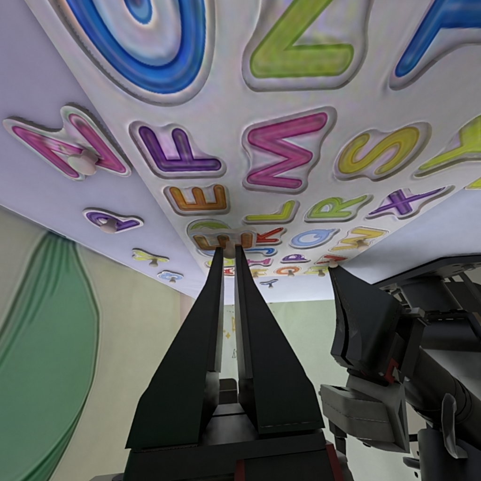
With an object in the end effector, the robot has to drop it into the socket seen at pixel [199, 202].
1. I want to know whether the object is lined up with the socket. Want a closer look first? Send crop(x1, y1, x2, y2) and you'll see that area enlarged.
crop(140, 120, 320, 300)
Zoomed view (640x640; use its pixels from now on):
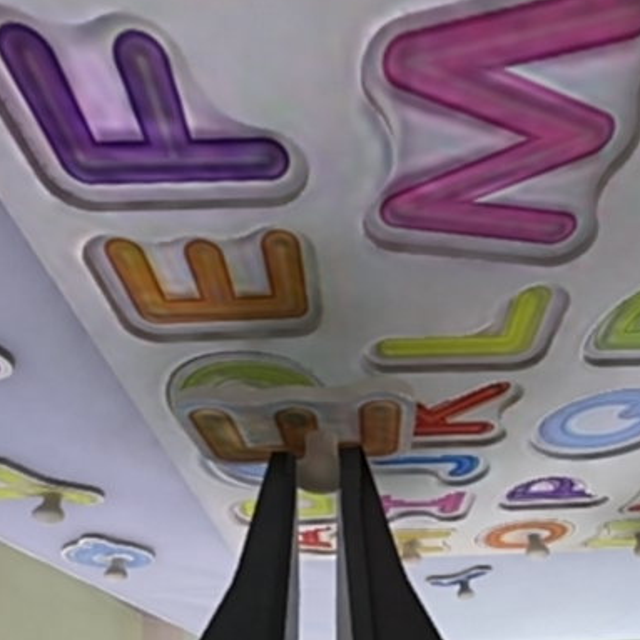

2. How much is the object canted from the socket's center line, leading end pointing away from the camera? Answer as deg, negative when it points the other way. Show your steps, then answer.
Leading end at (301, 420)
10 mm back along its center line: (299, 466)
If it were straight, that would be at (299, 464)
The difference has a component of 1.8 px further from the camera
At about 2.39 px/mm, that's 1.8 / 2.39 = 0.8 mm
Its tail end leans asin(0.8 / 10) = 5° that way, so its leading end points nearer to the camera
So: -5

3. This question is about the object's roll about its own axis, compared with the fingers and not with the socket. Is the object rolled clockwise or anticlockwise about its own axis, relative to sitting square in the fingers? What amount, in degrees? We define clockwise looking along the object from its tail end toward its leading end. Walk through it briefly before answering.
Across its leading end, its midline runs from (190, 424) to (412, 415)
Square in the fingers, that would run from (186, 418) to (411, 421)
So it's rolled about 7° anticlockwise
So: 7° anticlockwise

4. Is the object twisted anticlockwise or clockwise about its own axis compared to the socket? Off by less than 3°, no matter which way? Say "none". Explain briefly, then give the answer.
Across its leading end, its midline runs from (190, 424) to (412, 415)
Matched to the socket, that would run from (190, 424) to (412, 415)
So it's rolled about 0°
So: none

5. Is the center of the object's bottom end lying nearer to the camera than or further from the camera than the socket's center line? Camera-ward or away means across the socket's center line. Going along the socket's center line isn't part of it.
Further

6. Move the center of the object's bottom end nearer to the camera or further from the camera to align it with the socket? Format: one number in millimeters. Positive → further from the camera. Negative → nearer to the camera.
-4.5

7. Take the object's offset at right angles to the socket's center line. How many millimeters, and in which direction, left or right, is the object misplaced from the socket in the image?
20.0 mm, right

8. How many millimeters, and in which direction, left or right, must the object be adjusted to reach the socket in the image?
20.0 mm, left
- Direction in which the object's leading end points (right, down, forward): [-0.03, -0.90, 0.44]
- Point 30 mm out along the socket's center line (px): (195, 411)
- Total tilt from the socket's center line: 4°
